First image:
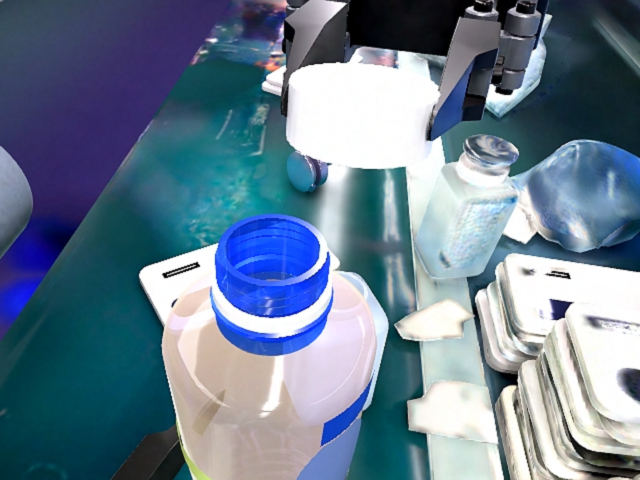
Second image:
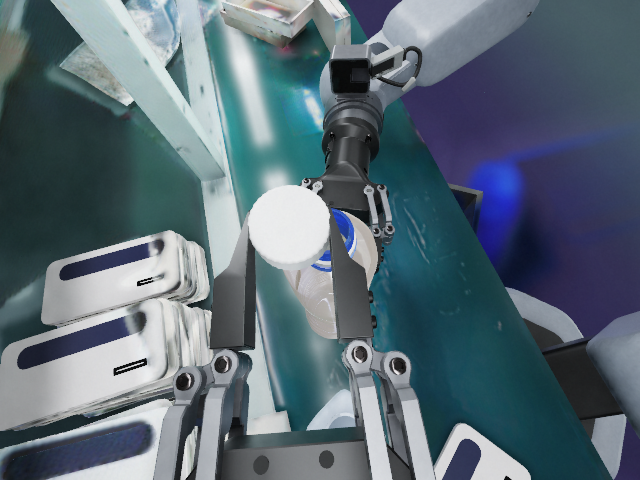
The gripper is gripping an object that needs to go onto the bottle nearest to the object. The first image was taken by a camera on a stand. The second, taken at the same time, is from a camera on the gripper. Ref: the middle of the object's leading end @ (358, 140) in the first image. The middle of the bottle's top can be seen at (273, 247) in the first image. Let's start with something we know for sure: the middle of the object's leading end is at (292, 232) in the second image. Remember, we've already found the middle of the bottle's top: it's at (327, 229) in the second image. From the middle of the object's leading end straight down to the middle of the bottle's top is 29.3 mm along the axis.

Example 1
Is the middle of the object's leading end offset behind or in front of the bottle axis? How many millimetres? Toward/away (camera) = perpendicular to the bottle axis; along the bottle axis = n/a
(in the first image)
behind, 10.2 mm
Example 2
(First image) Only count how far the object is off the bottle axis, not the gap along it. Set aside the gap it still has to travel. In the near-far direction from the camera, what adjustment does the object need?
Move it nearer the camera.
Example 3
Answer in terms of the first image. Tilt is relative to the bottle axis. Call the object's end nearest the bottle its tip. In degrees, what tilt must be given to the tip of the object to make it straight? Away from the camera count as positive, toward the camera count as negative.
+9°
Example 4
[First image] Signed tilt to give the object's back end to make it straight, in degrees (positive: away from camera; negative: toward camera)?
-9°
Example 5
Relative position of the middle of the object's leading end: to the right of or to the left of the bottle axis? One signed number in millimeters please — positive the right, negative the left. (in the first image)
20.1
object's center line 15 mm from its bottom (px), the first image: (365, 80)
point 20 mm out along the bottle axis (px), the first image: (274, 186)
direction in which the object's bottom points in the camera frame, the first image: [-0.07, 0.86, 0.51]
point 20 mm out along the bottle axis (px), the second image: (325, 212)
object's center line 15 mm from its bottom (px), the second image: (289, 222)
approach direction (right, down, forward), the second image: [0.06, 0.42, 0.90]
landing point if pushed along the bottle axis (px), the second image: (299, 255)
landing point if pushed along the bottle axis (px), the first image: (346, 229)
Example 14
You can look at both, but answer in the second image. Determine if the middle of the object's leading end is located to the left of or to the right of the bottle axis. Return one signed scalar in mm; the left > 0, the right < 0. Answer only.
18.5
